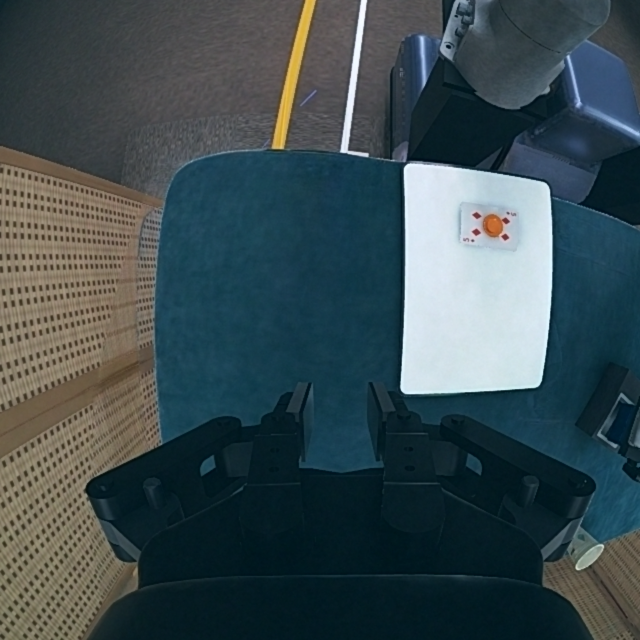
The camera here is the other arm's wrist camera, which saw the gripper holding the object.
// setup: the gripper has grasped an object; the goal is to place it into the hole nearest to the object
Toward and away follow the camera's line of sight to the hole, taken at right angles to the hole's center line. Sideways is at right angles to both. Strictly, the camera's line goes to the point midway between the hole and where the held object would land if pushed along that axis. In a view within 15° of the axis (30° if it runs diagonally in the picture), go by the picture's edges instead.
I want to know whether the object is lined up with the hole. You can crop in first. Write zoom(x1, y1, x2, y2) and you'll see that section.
zoom(540, 360, 640, 460)
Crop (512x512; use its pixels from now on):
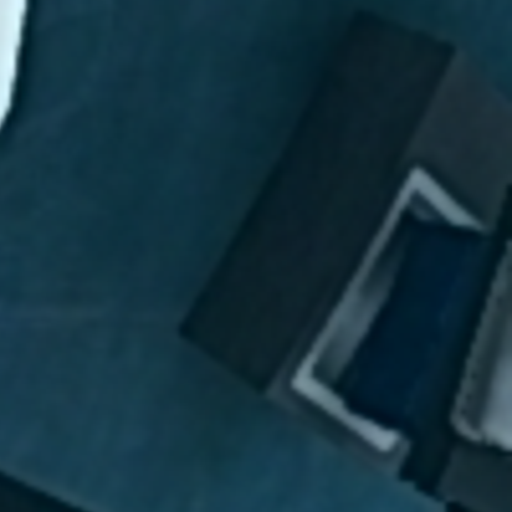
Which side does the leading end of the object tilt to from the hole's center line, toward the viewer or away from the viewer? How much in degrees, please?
Away, 23 degrees
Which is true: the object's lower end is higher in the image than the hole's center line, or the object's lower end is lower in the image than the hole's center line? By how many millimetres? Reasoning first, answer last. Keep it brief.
Leading end at x=443, y=344, hole at x=404, y=316
Gap along the axis ≈ 21.3 mm
Pushed straight in, it lands at x=402, y=319
Its miss has a component of 3.8 px toward the bottom of the picture
Scale that way ≈ 3.1 px/mm
Offset = 3.8 / 3.1 = 1.2 mm
Answer: Lower, 1.2 mm
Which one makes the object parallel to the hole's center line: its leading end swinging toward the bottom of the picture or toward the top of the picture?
Up
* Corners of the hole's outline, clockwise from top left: x=414, y=187, x=490, y=260, x=389, y=434, x=307, y=374
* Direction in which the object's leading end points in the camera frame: [0.33, 0.16, 0.93]
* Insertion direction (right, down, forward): [0.05, -0.15, 0.99]
